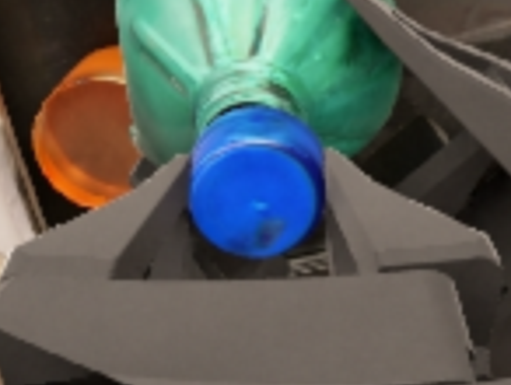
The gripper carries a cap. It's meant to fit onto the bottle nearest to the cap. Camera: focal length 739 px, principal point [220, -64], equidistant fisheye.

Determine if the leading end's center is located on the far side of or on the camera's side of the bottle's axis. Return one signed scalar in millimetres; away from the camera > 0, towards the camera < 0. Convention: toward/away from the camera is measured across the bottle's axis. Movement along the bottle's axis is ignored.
4.3
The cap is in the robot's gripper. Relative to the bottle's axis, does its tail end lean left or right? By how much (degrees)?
1° left
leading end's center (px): [258, 167]
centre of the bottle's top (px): [251, 147]
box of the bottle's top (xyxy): [198, 99, 303, 191]
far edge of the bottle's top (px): [250, 192]
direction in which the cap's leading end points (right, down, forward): [0.06, -0.11, 0.99]
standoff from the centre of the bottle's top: 3.1 mm
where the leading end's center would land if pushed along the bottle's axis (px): [258, 161]
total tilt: 5°
